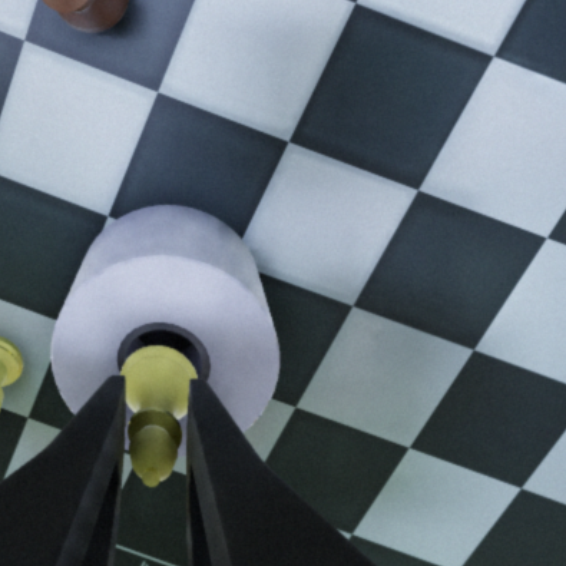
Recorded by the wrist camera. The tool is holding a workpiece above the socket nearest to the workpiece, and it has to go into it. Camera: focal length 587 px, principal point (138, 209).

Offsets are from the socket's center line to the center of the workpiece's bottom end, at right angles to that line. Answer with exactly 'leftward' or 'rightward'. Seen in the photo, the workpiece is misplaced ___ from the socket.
leftward
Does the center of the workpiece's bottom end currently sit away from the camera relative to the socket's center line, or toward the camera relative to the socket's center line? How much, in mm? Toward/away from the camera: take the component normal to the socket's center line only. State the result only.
0 mm
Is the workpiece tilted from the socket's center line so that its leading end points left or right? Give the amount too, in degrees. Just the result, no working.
Left, 1°
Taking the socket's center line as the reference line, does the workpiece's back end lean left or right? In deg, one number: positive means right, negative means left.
1
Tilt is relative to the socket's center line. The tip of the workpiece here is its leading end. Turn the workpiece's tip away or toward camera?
toward
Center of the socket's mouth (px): (163, 363)
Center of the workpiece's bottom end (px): (159, 380)
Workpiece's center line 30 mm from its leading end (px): (155, 468)
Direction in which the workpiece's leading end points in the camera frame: [0.05, -0.20, 0.98]
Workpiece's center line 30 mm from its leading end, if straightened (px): (151, 483)
